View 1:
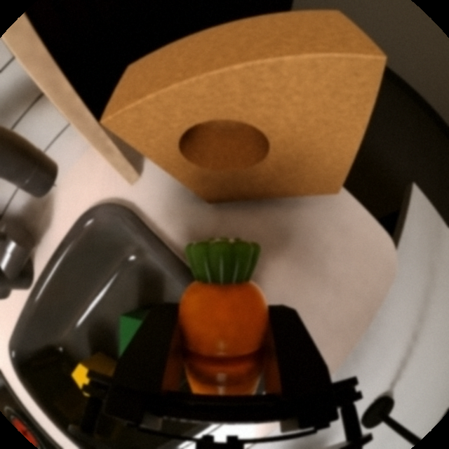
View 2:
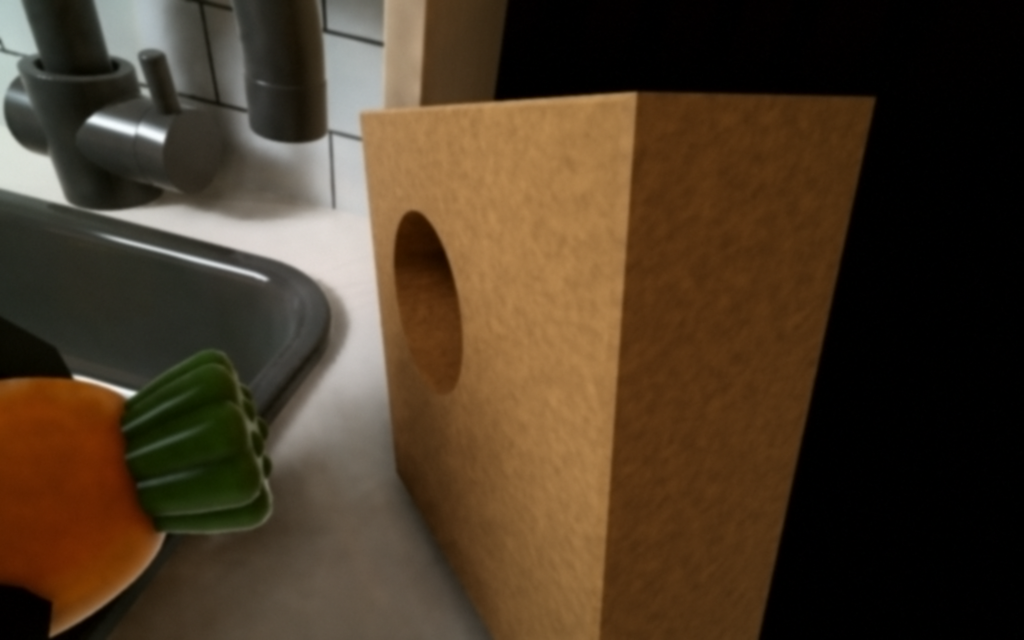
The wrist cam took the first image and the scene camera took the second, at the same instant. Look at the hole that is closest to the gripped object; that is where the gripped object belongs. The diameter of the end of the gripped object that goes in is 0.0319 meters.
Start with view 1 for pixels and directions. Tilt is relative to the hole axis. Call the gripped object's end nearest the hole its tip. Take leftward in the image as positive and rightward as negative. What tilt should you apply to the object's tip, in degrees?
-1.8°
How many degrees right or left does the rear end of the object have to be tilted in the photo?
1.8° left.
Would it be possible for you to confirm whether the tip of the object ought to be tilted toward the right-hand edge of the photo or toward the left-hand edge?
It ought to be tilted toward the right-hand edge.
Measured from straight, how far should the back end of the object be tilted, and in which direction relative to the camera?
4.1°, toward the camera
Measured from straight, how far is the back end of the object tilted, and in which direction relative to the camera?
4.1°, away from the camera
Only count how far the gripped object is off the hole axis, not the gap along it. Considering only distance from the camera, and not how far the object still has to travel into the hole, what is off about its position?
It is too far from the camera
